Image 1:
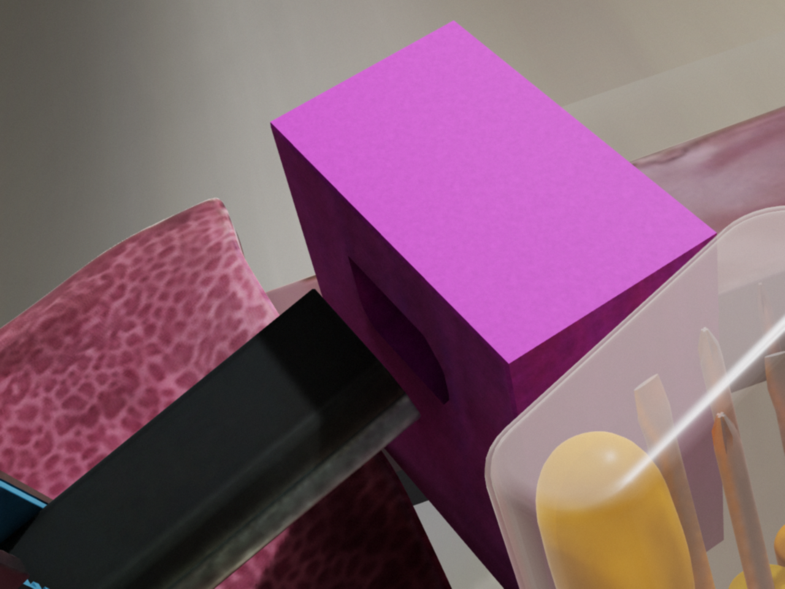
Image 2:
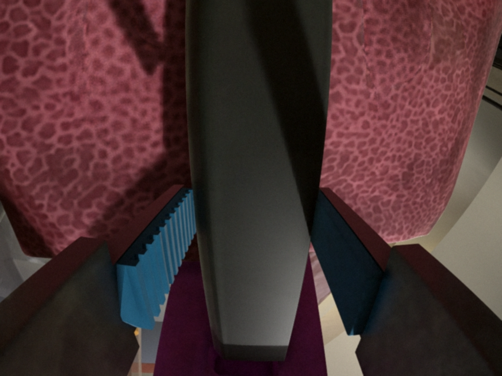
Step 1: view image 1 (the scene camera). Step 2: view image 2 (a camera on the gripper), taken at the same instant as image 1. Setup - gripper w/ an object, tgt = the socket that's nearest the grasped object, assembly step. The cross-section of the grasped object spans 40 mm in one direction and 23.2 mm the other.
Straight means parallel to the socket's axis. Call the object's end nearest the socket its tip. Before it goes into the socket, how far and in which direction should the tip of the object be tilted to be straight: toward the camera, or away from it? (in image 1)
10.0° away from the camera
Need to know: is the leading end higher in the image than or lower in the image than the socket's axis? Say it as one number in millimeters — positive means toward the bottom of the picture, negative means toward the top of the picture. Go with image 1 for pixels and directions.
1
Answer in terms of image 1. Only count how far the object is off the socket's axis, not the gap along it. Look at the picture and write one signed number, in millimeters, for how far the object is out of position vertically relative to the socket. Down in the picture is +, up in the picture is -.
+1 mm
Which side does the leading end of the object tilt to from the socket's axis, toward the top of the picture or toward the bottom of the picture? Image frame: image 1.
up
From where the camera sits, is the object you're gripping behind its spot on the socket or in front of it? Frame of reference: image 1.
Behind
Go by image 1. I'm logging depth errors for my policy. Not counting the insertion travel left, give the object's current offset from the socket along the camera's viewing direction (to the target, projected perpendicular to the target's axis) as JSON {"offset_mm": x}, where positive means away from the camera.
{"offset_mm": 7}
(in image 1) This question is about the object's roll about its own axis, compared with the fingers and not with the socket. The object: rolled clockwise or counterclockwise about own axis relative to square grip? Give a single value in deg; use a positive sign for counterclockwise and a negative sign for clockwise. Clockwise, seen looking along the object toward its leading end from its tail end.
-0.5
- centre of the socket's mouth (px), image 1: [400, 334]
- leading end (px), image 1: [371, 356]
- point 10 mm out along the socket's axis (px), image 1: [366, 354]
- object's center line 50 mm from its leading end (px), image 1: [216, 483]
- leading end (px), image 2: [249, 344]
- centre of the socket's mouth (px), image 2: [242, 356]
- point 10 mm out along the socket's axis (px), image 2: [242, 352]
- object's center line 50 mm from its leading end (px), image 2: [250, 289]
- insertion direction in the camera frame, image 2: [-0.01, 0.79, 0.62]
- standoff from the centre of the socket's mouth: 8 mm
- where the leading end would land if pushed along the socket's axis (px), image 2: [248, 348]
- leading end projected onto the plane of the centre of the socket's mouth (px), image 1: [396, 341]
